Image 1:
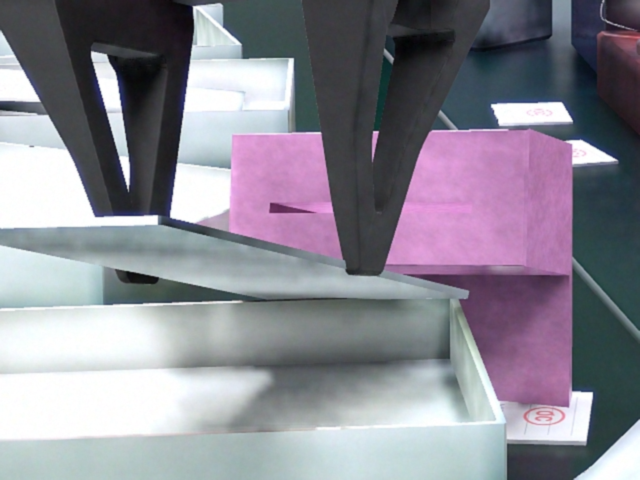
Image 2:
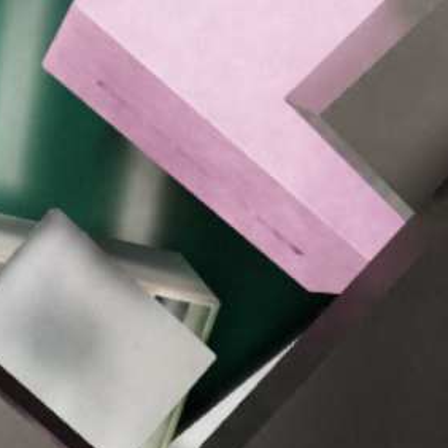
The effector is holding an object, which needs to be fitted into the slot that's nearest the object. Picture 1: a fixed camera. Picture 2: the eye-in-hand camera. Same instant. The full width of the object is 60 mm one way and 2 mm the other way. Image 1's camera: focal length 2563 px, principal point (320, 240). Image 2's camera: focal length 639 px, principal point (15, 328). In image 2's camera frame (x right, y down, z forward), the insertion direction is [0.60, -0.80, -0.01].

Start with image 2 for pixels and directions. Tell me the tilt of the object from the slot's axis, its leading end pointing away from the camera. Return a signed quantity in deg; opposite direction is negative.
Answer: 3
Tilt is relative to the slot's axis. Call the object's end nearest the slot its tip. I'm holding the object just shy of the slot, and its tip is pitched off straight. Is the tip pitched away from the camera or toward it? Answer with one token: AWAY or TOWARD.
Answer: AWAY
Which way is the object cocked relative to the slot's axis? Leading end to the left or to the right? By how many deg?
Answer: right, 4°
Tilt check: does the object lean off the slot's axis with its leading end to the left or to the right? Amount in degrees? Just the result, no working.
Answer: right, 4°
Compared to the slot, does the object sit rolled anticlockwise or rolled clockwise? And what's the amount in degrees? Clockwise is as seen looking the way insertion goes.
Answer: anticlockwise, 1°
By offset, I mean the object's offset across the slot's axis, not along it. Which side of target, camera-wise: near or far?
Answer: Far.
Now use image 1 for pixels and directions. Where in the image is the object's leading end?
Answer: (368, 295)
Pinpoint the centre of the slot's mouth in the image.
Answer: (369, 207)
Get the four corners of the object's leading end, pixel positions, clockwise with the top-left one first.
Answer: (270, 292), (470, 291), (469, 298), (270, 300)
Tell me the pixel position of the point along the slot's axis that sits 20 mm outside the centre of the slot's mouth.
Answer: (341, 201)
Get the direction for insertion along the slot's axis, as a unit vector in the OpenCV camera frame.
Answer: [0.39, 0.07, 0.92]
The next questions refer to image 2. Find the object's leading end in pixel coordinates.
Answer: (137, 282)
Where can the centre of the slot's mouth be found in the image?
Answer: (203, 171)
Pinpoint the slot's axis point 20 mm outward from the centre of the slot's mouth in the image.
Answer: (148, 242)
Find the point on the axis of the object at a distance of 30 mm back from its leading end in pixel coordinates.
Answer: (63, 368)
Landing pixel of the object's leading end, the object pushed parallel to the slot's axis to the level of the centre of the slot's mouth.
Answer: (192, 209)
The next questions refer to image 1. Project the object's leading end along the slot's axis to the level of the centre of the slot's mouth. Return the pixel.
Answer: (401, 300)
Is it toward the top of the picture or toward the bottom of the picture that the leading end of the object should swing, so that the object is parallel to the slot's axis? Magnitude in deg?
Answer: up, 2°
